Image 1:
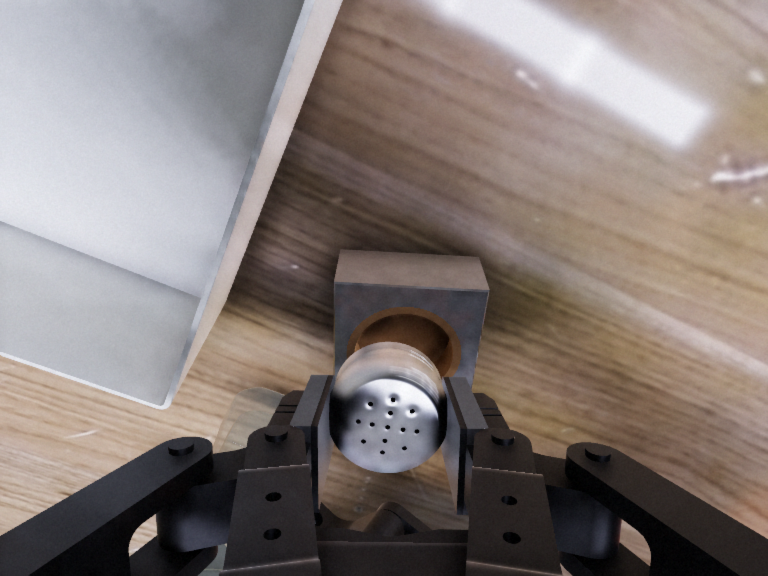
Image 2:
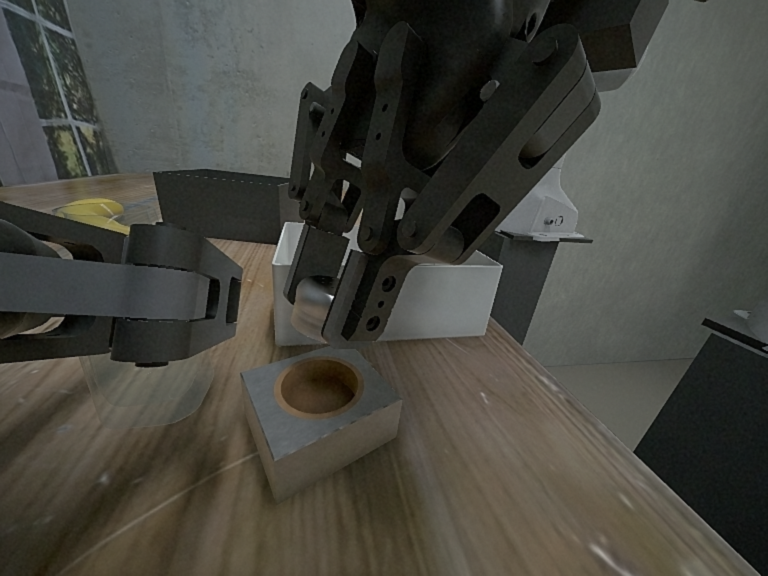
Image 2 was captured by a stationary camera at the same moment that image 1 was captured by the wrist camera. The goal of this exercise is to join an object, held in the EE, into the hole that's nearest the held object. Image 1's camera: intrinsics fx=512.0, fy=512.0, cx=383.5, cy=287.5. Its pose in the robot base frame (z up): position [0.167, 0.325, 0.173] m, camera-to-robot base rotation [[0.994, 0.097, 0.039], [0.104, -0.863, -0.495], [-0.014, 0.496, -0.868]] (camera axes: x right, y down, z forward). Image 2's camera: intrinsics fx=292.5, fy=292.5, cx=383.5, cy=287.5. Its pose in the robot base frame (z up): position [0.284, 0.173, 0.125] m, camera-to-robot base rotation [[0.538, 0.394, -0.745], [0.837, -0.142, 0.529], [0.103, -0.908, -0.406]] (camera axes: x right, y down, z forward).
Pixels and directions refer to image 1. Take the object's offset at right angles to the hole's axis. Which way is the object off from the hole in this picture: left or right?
left

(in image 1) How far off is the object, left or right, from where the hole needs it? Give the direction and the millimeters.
5.2 mm left

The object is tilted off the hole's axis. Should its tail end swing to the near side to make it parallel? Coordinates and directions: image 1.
No

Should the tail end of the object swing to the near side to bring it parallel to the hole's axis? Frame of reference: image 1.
No

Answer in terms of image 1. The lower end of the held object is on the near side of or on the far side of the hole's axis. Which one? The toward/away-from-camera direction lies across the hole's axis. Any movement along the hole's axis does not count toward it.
Near side

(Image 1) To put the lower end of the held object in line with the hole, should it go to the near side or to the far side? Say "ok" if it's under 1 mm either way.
Far side
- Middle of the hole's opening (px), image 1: (403, 355)
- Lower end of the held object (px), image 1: (388, 392)
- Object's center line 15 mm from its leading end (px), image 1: (387, 416)
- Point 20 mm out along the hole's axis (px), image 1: (404, 393)
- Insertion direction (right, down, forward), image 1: [0.01, -0.50, 0.87]
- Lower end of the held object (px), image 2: (328, 326)
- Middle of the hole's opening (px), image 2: (320, 383)
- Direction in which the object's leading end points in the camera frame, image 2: [-0.29, 0.93, 0.23]
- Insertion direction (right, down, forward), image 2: [-0.10, 0.91, 0.41]
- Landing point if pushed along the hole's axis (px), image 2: (326, 372)
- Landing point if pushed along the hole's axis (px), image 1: (389, 341)

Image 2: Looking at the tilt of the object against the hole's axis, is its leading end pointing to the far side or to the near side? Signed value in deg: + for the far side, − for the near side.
-8

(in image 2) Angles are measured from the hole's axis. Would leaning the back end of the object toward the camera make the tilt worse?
No

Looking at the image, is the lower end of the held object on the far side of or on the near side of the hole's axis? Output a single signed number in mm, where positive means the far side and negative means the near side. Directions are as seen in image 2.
7.6
